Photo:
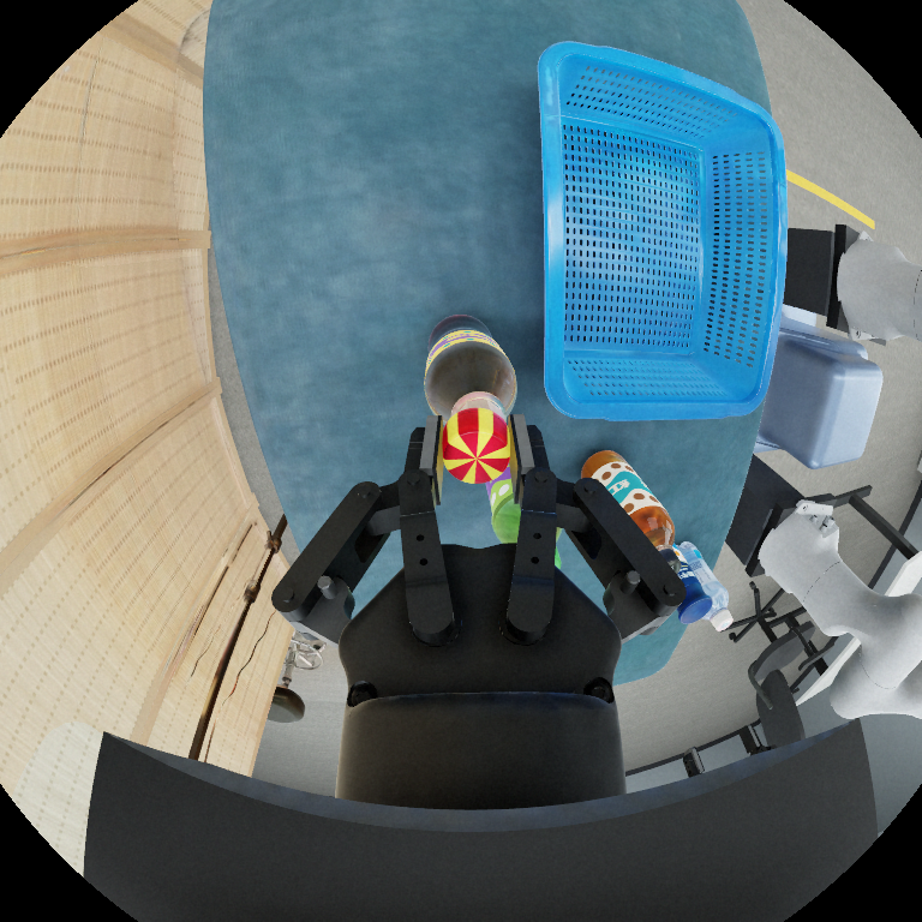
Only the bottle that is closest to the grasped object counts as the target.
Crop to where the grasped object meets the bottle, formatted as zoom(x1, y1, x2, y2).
zoom(410, 370, 540, 500)
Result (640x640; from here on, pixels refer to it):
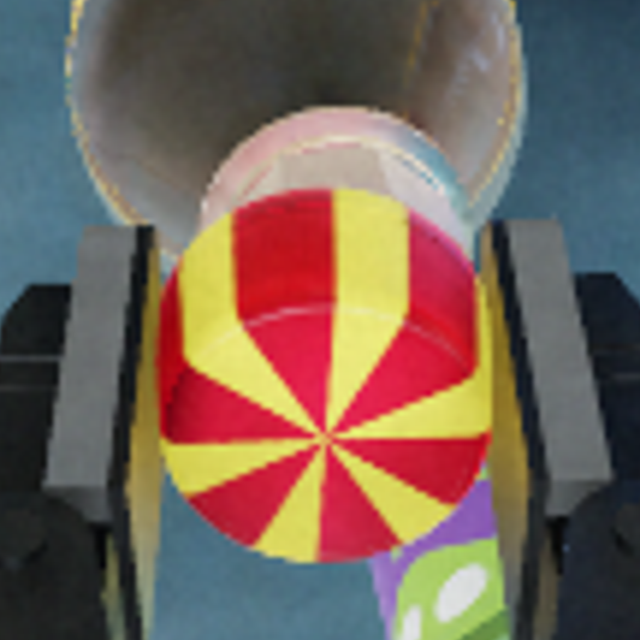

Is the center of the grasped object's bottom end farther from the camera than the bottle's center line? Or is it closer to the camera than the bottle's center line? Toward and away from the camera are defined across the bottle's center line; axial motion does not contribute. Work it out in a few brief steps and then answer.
Leading end at x=323, y=332, bottle at x=353, y=312
Gap along the axis ≈ 9.3 mm
Pushed straight on, it lands at x=315, y=293
Its miss has a component of 26.8 px closer to the camera
Scale that way ≈ 9.07 px/mm
Offset = 26.8 / 9.07 = 3.0 mm
Final answer: closer

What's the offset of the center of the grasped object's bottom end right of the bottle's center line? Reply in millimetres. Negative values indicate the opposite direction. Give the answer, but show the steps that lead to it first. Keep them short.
Leading end at x=323, y=332, bottle at x=353, y=312
Gap along the axis ≈ 9.3 mm
Pushed straight on, it lands at x=315, y=293
Its miss has a component of 33.6 px left
Scale that way ≈ 9.98 px/mm
Offset = 33.6 / 9.98 = 3.4 mm
Final answer: -3.4

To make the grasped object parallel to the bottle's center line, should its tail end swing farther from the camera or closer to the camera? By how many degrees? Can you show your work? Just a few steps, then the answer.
If it were straight, the grasped object would be seen about 26° from end-on
It's seen about 31° from end-on
Its tail end leans 31 - 26 = 5° farther from the camera, so its leading end points closer to the camera
Final answer: 5 degrees closer
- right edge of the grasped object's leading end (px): x=486, y=305
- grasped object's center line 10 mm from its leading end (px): x=324, y=390
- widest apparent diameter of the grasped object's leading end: 331 px
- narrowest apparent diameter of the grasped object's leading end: 282 px
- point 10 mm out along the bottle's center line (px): x=364, y=355
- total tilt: 8 degrees
